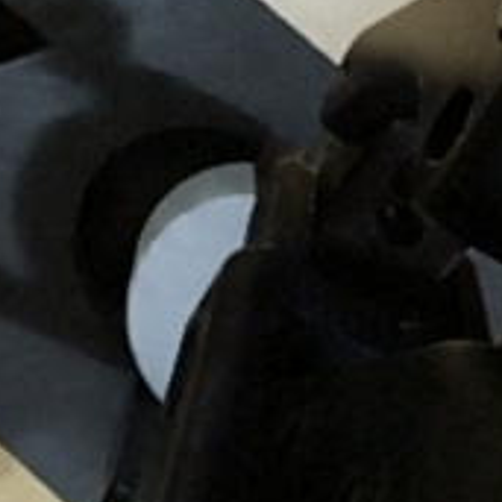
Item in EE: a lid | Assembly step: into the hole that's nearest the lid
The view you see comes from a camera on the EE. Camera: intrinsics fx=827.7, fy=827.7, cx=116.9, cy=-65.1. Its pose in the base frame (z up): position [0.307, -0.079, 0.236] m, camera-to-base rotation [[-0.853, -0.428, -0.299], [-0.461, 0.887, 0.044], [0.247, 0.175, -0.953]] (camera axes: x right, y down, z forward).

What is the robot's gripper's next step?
Swing the lid's tail end 2° to the right, pivoting on its leading end. Shift the lid 10.8 mm to the left and 4.4 mm nearer to the camera. Then slide it straight in.
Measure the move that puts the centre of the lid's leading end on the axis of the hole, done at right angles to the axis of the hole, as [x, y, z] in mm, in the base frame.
[10.6, 2.3, -4.2]
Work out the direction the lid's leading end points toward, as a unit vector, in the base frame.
[-0.39, -0.03, -0.92]
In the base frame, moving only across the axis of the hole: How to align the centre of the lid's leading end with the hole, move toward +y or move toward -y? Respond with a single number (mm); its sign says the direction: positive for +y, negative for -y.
2.3
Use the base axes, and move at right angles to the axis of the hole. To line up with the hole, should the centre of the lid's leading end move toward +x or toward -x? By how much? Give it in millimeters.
10.6 mm +x
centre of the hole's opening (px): (191, 246)
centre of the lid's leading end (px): (251, 278)
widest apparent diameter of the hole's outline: 246 px
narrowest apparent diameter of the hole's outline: 237 px
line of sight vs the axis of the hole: 21°
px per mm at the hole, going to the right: 5.1
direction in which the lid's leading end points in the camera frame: [0.12, -0.02, 0.99]
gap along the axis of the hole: 6.7 mm
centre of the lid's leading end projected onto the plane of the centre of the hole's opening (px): (248, 264)
